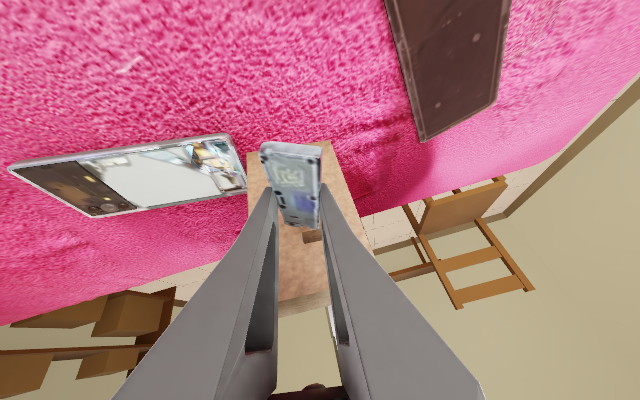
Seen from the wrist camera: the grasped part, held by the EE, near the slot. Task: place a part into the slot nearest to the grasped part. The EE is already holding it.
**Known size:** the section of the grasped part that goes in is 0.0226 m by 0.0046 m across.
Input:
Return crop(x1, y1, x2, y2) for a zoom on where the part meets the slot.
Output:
crop(230, 90, 430, 290)
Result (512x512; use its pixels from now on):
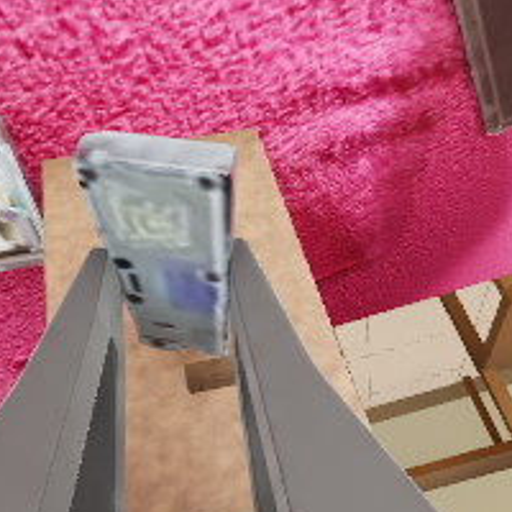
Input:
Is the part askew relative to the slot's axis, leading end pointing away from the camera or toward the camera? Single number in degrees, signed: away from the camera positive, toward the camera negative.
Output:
6
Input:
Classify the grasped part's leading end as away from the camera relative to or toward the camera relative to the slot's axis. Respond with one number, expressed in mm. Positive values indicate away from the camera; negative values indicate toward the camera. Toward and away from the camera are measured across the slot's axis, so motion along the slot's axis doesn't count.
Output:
-0.8
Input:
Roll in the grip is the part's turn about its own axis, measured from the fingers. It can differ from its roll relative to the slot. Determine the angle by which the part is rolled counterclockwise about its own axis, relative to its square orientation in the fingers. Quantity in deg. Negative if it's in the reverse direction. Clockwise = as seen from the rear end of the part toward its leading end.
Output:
-14
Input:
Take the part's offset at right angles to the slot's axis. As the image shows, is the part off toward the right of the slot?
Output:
No
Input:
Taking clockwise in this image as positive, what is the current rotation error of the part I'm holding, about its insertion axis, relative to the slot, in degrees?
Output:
+22°
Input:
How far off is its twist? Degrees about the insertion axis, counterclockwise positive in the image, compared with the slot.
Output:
-22
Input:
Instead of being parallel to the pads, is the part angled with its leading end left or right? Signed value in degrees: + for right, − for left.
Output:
1
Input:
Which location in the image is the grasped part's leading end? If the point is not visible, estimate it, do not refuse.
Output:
(185, 345)
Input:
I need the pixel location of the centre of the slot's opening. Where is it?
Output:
(231, 369)
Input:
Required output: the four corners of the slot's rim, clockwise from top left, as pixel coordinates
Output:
(178, 365), (276, 345), (285, 374), (184, 395)
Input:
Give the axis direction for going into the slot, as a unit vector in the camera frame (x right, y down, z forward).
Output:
[0.01, 0.58, 0.82]
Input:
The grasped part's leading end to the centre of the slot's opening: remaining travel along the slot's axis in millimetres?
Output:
17.2 mm
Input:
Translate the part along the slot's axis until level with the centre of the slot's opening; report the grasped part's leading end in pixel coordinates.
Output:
(190, 376)
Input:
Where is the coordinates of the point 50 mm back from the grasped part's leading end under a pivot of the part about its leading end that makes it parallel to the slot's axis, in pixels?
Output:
(161, 195)
